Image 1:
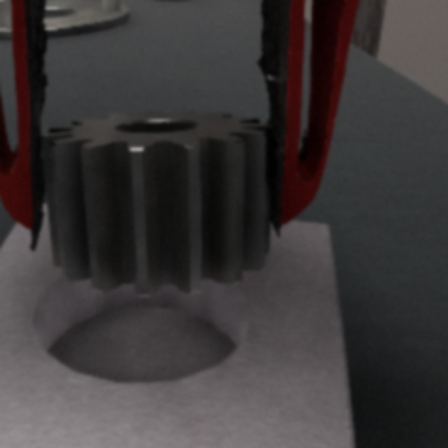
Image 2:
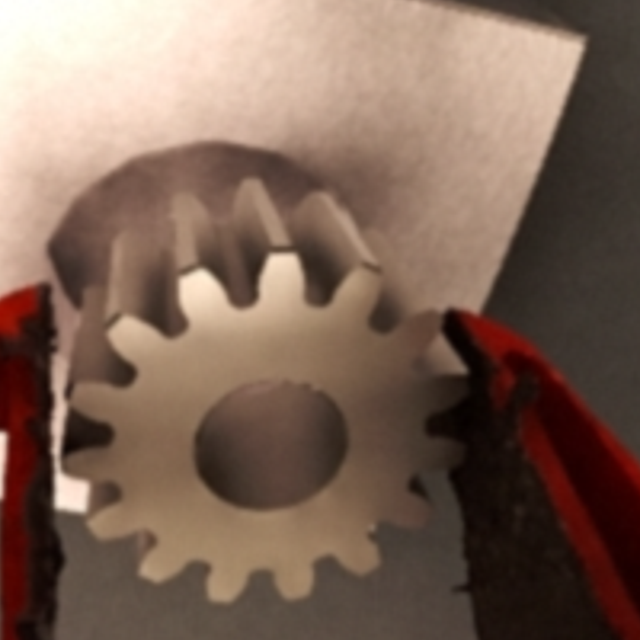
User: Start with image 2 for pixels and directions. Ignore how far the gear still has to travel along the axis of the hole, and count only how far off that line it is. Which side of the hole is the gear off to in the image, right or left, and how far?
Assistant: Right, 4.2 mm
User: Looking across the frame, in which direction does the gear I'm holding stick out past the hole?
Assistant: To the right.
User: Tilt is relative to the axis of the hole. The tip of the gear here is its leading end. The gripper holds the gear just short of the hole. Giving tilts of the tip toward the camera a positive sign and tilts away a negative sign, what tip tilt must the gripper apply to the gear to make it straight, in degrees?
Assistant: +11°
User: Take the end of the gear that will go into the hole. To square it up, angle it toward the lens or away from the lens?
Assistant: Toward the lens
